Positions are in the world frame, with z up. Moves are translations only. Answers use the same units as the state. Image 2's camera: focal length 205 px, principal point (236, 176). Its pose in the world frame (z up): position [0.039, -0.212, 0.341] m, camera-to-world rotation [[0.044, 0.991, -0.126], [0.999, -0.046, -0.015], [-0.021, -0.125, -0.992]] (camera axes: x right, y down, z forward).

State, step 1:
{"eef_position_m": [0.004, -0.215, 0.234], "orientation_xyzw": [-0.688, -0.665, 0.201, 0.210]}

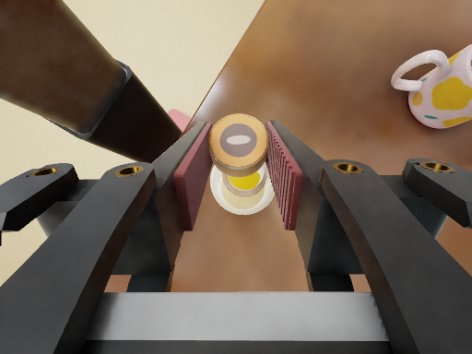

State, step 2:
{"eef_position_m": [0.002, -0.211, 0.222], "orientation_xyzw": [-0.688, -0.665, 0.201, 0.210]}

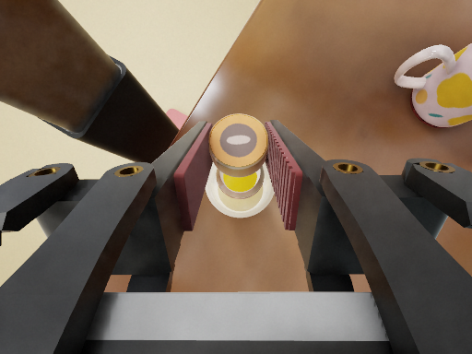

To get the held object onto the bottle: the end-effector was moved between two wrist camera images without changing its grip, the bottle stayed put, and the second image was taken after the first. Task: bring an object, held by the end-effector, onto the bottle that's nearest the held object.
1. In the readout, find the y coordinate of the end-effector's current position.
-0.211
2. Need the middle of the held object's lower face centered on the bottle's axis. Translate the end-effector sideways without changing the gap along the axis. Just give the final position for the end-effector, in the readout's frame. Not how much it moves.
[0.012, -0.211, 0.222]
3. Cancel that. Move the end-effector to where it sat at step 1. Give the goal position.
[0.004, -0.215, 0.234]
